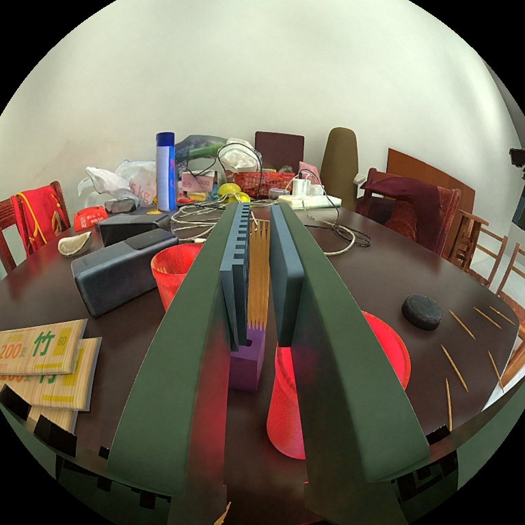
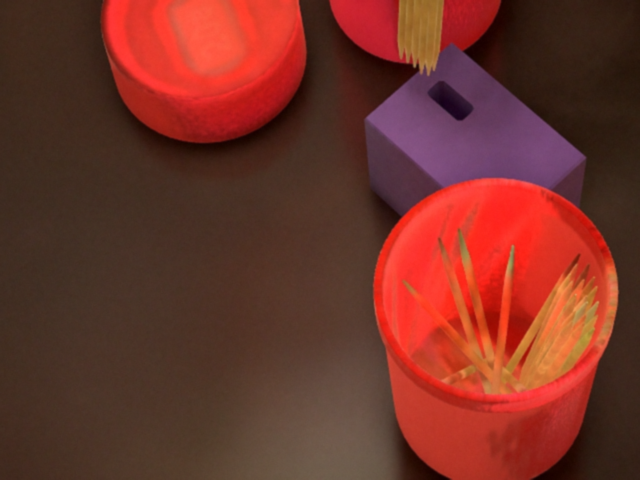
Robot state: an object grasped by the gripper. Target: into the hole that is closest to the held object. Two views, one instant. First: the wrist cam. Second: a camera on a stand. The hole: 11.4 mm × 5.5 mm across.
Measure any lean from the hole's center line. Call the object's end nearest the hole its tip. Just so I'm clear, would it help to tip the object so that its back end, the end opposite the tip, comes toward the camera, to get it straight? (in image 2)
Yes

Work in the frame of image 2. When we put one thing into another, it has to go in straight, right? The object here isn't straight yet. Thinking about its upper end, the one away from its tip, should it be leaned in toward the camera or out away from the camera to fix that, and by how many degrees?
In toward the camera, 3 degrees.

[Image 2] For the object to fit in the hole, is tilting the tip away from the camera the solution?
Yes

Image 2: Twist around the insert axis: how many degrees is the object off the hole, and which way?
6°, counterclockwise

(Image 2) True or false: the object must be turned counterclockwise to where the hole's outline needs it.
False

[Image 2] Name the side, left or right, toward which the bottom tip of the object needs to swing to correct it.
right

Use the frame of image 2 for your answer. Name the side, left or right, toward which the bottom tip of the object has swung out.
left

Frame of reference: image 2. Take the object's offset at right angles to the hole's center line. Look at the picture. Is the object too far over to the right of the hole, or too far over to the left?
left

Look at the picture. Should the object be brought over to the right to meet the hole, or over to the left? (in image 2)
right

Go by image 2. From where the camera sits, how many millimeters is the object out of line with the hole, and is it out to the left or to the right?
7.7 mm, to the left

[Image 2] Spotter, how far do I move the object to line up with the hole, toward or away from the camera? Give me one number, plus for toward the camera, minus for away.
+4.0 mm

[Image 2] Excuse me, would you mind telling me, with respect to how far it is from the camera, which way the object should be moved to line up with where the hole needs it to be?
Nearer the camera

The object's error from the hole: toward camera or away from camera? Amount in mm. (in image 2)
Away from camera, 4.0 mm.

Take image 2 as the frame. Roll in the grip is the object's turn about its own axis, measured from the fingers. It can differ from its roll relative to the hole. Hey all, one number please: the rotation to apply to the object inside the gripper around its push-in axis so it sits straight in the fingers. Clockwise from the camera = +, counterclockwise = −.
-6°
